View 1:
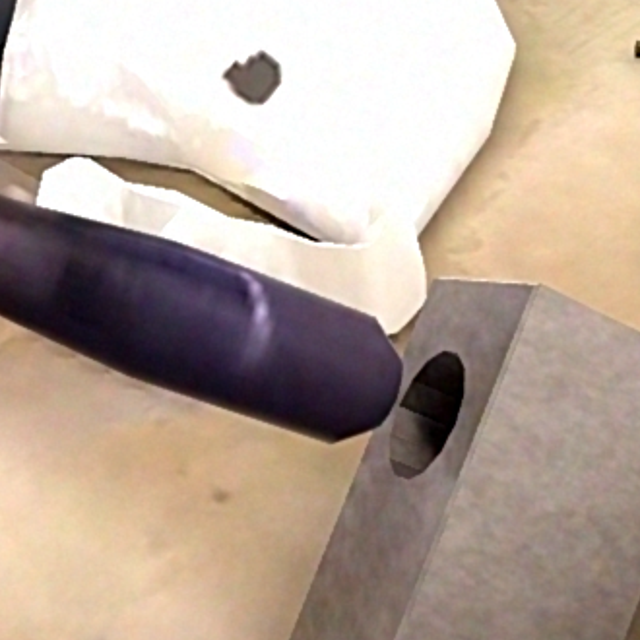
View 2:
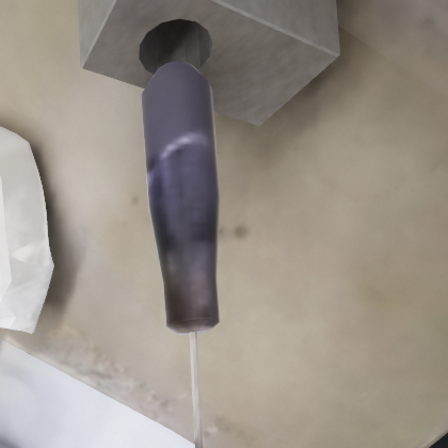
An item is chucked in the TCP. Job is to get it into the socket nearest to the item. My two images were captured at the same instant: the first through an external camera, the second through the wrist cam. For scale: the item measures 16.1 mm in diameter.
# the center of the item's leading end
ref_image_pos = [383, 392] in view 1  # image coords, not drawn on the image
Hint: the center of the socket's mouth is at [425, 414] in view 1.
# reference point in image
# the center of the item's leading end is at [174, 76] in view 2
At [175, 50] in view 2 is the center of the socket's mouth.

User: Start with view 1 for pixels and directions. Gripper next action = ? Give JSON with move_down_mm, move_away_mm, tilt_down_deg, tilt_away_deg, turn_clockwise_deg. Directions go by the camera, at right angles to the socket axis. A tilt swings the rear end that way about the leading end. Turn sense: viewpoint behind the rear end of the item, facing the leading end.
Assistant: {"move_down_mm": 0.5, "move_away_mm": 0.0, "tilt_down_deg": -3, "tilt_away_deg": -2, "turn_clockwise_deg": 0}
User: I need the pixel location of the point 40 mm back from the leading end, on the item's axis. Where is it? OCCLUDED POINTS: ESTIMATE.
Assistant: [51, 272]
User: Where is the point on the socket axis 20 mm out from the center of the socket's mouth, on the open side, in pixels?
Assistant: [278, 352]
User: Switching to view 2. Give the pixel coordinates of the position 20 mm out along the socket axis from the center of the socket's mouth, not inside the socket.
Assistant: [179, 136]
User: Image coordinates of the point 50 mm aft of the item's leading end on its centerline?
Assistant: [190, 298]
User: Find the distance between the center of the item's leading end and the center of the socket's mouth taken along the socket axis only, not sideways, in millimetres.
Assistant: 6.2 mm
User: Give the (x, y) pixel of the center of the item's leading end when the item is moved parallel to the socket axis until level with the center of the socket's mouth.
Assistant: [173, 50]
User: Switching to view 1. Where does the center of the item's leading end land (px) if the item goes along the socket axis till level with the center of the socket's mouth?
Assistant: [427, 410]
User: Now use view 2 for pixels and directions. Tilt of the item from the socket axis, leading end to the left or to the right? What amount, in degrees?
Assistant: Left, 0.9°
